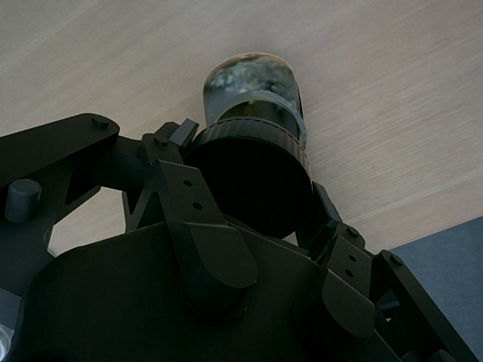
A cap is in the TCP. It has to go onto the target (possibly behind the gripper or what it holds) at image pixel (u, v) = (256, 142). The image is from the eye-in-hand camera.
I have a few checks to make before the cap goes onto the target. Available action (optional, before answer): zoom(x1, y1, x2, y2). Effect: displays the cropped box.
zoom(80, 40, 300, 260)
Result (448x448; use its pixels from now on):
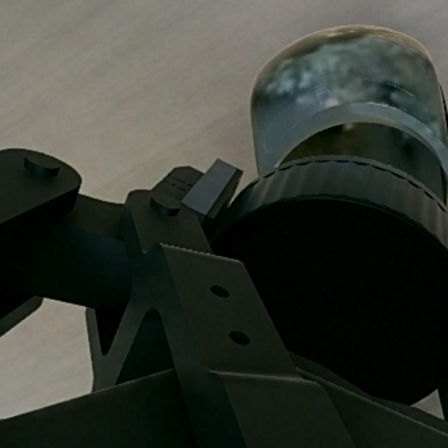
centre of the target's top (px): (358, 208)
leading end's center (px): (338, 275)
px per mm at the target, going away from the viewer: 3.1
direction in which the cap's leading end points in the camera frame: [0.10, -0.57, 0.82]
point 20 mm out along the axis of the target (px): (361, 234)
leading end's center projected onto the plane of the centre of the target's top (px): (337, 221)
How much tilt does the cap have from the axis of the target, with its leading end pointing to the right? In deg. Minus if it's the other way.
+6.1
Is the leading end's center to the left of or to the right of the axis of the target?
left
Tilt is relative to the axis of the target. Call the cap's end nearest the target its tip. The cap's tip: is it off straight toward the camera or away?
Toward, by 6.4°.
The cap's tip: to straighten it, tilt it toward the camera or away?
Away, by 6.4°.
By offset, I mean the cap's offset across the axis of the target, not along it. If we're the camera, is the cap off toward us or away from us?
away from us
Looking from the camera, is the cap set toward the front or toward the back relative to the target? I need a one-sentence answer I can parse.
It is set toward the back.
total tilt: 8.8°
